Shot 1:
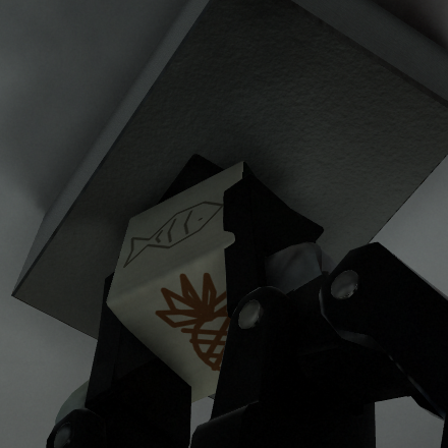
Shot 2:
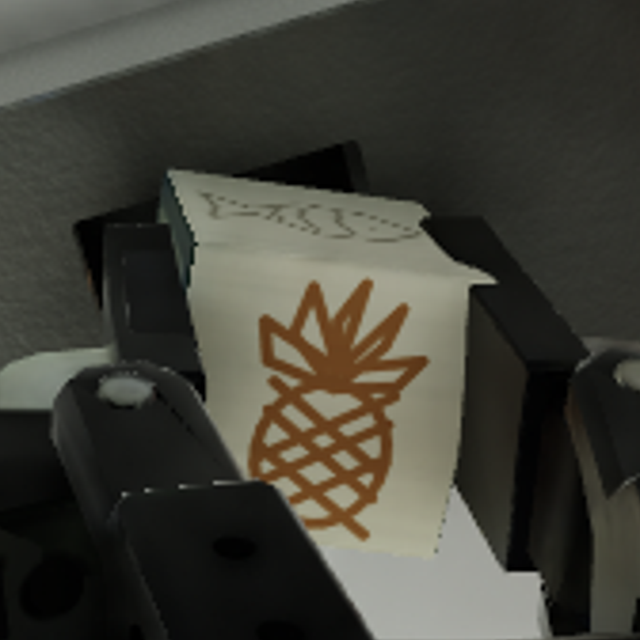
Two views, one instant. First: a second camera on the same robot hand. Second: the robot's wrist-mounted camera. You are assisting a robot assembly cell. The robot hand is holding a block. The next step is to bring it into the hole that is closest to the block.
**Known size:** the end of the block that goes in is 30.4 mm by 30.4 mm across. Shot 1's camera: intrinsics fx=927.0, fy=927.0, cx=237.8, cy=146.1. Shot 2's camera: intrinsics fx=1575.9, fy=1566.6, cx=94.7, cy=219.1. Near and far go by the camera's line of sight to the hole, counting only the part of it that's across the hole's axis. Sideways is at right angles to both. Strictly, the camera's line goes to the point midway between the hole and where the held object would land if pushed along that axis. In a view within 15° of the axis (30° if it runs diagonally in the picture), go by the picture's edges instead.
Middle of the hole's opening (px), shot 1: (219, 244)
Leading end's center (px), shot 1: (222, 239)
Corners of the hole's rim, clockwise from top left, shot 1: (194, 152), (326, 228), (241, 328), (115, 260)
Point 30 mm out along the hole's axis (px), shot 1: (209, 332)
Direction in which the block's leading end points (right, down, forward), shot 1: [0.06, -0.47, 0.88]
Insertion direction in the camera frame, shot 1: [0.05, -0.48, 0.87]
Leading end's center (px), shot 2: (270, 308)
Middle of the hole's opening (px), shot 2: (251, 315)
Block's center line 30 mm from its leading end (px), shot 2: (319, 403)
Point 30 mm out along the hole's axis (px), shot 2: (296, 416)
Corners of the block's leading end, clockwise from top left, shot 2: (163, 166), (422, 202), (370, 442), (122, 411)
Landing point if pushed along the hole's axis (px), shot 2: (268, 305)
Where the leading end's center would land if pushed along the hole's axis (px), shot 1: (222, 236)
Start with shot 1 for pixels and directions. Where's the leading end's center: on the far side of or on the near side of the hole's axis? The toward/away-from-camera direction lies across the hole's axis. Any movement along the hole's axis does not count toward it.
Near side
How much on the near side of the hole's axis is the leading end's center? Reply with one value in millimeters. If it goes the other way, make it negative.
2.4
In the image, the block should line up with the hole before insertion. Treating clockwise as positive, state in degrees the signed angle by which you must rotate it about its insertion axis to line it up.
-25°
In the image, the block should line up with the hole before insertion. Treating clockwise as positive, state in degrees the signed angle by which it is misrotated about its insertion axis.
+25°
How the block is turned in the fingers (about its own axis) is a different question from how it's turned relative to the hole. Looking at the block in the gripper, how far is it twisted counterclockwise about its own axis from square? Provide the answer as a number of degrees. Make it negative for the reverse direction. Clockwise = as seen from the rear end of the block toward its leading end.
-8
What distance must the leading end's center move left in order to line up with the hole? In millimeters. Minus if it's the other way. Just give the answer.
0.5
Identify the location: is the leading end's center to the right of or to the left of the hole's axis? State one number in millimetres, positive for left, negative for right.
-0.5
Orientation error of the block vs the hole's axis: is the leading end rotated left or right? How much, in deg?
Right, 1°
